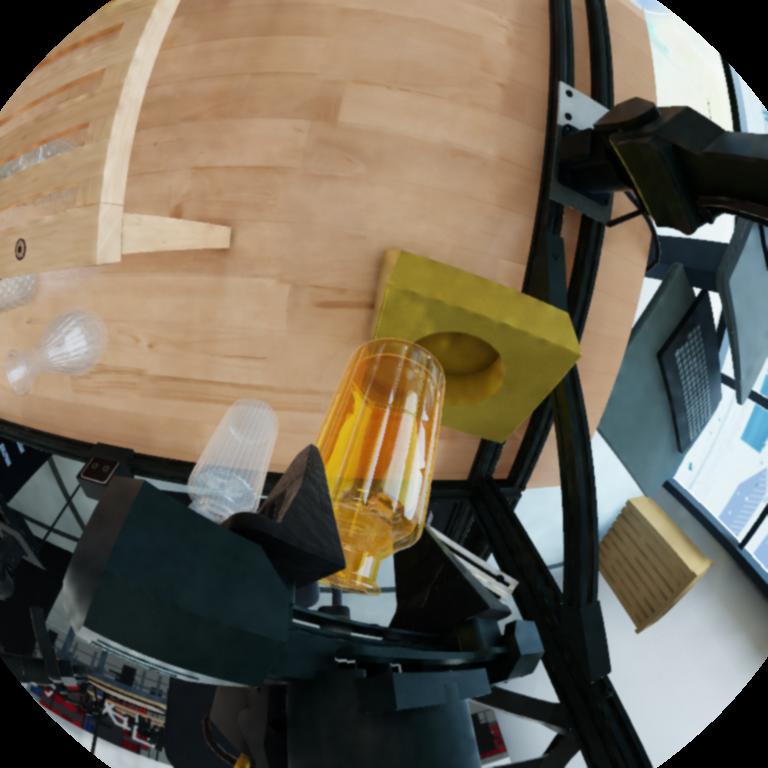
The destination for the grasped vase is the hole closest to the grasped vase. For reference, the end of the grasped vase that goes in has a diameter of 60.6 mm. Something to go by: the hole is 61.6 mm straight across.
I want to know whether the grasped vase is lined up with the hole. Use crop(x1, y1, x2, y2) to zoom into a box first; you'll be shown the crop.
crop(250, 270, 600, 620)
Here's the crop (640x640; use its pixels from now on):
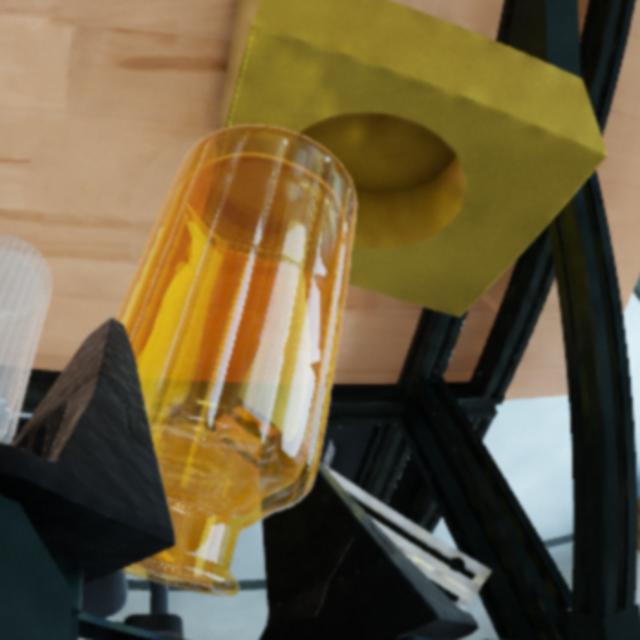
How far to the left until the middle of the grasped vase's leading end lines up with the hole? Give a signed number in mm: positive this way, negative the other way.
-33
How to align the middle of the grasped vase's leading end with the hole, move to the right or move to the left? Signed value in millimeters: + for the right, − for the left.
33
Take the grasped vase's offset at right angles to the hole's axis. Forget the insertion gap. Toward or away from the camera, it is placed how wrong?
Too far away from the camera
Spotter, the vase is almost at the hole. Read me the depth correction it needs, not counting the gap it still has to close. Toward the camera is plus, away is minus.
+9 mm
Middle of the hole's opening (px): [370, 187]
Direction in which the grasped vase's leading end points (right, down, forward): [0.22, -0.73, 0.65]
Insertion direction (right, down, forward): [0.22, -0.73, 0.65]
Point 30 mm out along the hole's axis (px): [362, 261]
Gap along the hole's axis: 1 mm
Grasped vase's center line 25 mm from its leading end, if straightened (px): [252, 248]
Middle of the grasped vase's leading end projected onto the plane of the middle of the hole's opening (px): [268, 188]
